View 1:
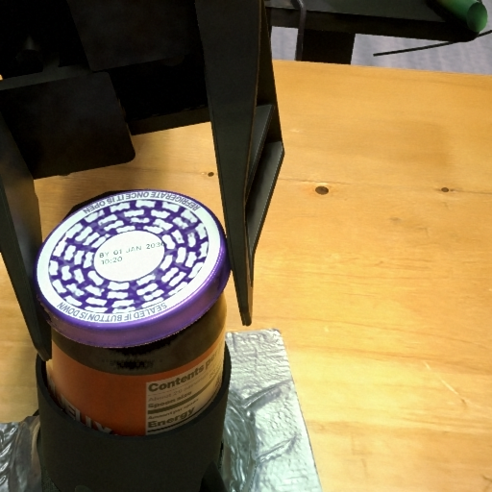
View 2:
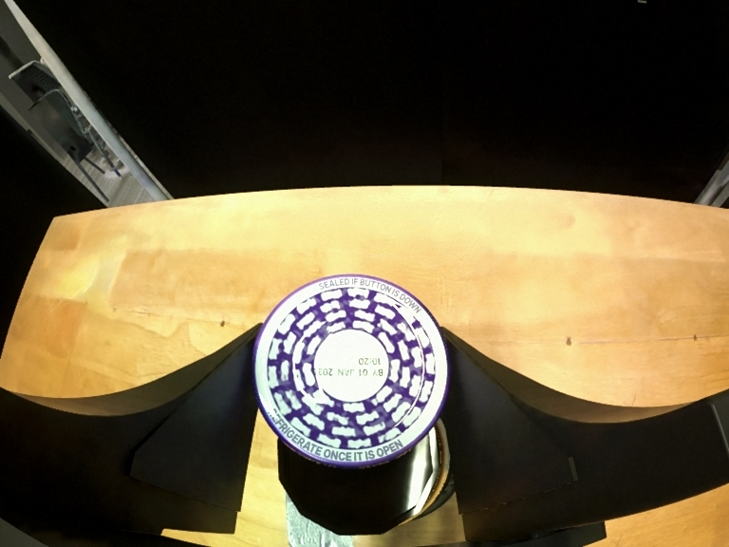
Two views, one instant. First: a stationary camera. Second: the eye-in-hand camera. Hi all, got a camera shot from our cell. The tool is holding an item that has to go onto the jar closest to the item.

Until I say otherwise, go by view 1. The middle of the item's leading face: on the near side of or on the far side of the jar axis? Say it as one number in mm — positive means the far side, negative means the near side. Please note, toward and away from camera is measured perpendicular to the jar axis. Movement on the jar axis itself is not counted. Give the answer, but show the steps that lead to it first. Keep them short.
Leading end at [134, 272], jar at [135, 239]
Gap along the axis ≈ 11.7 mm
Pushed straight on, it lands at [134, 297]
Its miss has a component of 58.1 px to the near side
Scale that way ≈ 1.91 px/mm
Offset = 58.1 / 1.91 = 30.4 mm
Final answer: -30.4
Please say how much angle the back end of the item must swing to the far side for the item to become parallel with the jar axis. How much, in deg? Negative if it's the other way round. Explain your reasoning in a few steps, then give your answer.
Leading end at [134, 272]
10 mm back along its center line: [127, 251]
If it were straight, that would be at [134, 250]
The difference has a component of 0.4 px to the near side
At about 2.03 px/mm, that's 0.4 / 2.03 = 0.2 mm
Its back end leans asin(0.2 / 10) = 1° that way, so its leading end points to the far side
Final answer: 1
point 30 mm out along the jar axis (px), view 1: [135, 174]
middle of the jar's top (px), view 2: [354, 458]
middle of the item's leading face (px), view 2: [351, 370]
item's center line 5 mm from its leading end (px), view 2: [351, 367]
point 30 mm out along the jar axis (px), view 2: [332, 462]
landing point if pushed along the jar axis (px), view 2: [357, 376]
